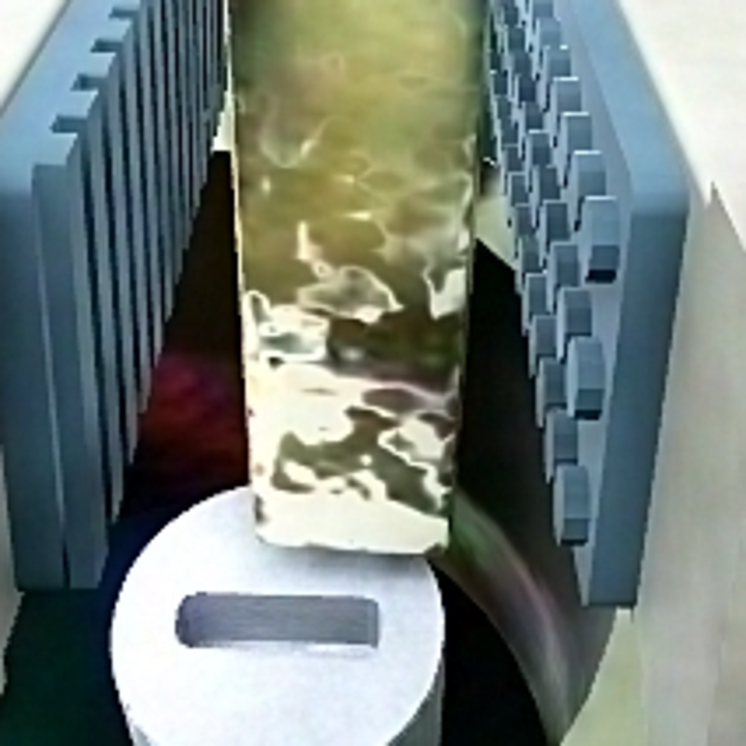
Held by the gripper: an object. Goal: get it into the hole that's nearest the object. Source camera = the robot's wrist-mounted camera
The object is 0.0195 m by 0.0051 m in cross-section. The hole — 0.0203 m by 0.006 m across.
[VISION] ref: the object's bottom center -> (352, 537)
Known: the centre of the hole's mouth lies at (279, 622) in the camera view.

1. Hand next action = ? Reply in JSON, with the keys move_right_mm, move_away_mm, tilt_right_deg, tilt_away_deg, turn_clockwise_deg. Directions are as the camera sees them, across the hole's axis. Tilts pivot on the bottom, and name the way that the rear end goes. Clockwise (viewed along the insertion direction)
{"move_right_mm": -7.7, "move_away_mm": -6.5, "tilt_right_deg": -2, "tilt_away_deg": -8, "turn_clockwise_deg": -2}
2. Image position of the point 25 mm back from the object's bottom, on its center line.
(354, 357)
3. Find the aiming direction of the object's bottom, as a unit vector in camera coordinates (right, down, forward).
[-0.02, 0.77, 0.64]
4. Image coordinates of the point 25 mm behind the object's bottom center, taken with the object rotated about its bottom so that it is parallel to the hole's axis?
(348, 387)
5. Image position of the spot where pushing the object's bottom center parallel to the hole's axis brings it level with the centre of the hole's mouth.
(353, 557)
